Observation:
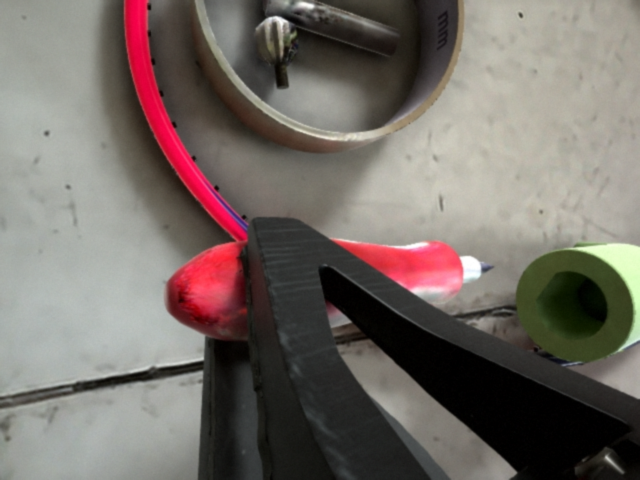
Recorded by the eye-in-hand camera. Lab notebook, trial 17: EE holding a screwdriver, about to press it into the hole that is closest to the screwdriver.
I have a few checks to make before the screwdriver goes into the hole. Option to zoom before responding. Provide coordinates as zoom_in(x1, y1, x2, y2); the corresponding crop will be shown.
zoom_in(260, 70, 640, 450)
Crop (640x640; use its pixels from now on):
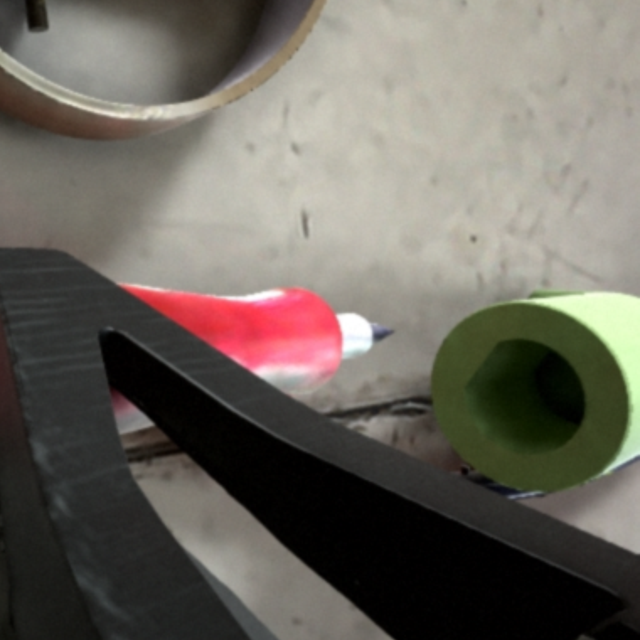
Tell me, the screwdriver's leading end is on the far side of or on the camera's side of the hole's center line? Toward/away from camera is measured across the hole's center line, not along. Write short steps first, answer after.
Leading end at [395, 331], hole at [521, 396]
Gap along the axis ≈ 10.1 mm
Pushed straight in, it lands at [421, 328]
Its miss has a component of 77.9 px away from the camera
Scale that way ≈ 5.07 px/mm
Offset = 77.9 / 5.07 = 15.4 mm
=> far side
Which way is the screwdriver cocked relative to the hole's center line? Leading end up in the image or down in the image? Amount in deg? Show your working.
Leading end at [395, 331]
50 mm back along its center line: [226, 346]
If it were straight, that would be at [226, 353]
The difference has a component of 6.9 px up in the image
At about 6.54 px/mm, that's 6.9 / 6.54 = 1.1 mm
Its back end leans asin(1.1 / 50) = 1° that way, so its leading end points down in the image
=> 1° down
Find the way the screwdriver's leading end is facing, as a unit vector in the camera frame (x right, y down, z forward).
[0.76, -0.01, 0.65]
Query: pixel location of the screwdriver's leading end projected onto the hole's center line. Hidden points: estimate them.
[497, 403]
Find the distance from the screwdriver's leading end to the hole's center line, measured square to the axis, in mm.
22.5
